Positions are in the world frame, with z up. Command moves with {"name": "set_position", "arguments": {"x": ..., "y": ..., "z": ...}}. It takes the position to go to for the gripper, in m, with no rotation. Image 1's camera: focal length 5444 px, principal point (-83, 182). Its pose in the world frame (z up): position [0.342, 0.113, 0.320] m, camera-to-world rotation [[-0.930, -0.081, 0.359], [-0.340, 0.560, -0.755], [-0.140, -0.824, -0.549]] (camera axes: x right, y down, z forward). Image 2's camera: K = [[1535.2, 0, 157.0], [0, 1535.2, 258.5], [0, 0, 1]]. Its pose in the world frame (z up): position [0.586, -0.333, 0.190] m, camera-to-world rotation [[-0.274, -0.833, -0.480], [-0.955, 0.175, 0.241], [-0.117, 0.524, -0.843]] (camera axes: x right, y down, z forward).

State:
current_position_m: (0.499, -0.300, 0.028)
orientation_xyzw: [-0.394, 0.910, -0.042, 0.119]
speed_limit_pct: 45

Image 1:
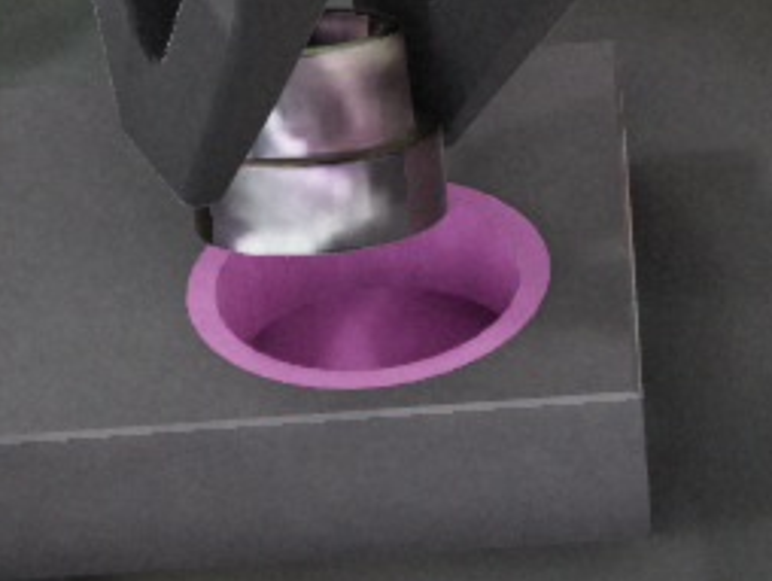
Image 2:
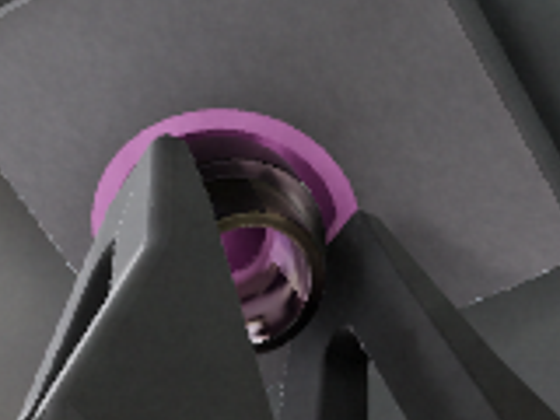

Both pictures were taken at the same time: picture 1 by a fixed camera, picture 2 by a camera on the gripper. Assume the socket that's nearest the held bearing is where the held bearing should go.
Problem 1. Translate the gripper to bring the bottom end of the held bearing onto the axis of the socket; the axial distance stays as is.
{"name": "set_position", "arguments": {"x": 0.495, "y": -0.300, "z": 0.028}}
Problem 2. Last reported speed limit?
45%
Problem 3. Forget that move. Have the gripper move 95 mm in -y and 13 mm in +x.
{"name": "set_position", "arguments": {"x": 0.512, "y": -0.395, "z": 0.028}}
